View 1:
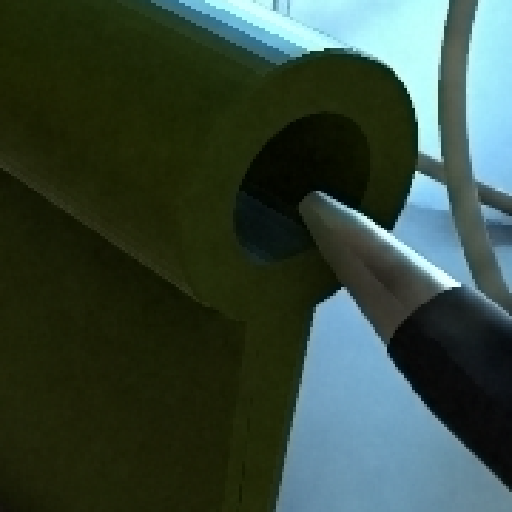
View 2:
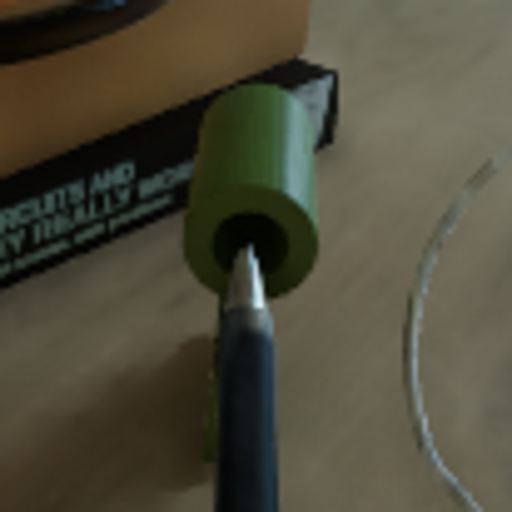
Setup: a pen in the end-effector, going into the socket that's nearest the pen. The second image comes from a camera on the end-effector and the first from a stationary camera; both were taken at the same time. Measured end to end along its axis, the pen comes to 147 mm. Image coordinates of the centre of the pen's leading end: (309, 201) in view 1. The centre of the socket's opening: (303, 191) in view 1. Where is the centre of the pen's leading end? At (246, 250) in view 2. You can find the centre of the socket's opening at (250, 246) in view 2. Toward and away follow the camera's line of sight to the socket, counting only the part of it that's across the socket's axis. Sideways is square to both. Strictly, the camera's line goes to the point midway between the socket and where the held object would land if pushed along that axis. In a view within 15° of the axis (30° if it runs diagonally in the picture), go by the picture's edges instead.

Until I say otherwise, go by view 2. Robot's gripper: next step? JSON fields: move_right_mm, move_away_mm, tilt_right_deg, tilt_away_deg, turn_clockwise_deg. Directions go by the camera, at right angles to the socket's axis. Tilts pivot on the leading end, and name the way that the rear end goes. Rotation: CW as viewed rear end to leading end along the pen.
{"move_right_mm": 0.7, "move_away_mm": -0.1, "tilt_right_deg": -2, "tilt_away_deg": -20, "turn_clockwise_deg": 0}
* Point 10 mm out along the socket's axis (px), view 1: (380, 235)
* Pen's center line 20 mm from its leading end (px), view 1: (461, 356)
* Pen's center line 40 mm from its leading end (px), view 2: (242, 439)
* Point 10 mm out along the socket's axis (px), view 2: (248, 274)
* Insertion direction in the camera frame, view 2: [0.04, -0.38, 0.92]
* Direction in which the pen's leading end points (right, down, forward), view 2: [0.02, -0.68, 0.73]
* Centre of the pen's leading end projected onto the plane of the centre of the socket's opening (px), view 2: (246, 246)
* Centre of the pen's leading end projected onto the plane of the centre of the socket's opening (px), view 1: (297, 194)

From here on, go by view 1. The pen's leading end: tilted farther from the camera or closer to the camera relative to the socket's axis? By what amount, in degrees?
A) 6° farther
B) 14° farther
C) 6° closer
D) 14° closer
D

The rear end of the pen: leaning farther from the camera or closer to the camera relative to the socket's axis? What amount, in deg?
Farther, 14°
